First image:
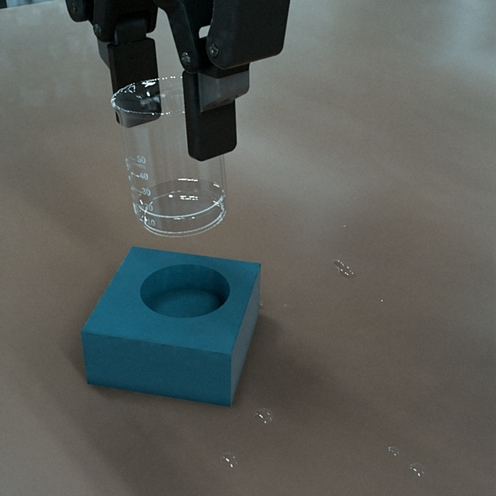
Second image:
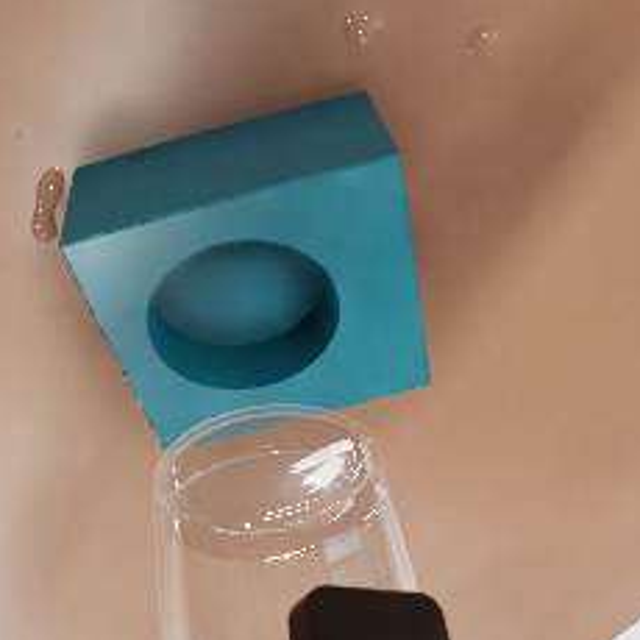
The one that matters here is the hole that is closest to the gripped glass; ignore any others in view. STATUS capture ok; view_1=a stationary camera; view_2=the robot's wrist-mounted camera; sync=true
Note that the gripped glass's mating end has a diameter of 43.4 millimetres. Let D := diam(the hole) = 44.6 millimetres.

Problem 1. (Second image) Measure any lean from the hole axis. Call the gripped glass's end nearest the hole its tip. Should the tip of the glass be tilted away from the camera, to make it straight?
Yes
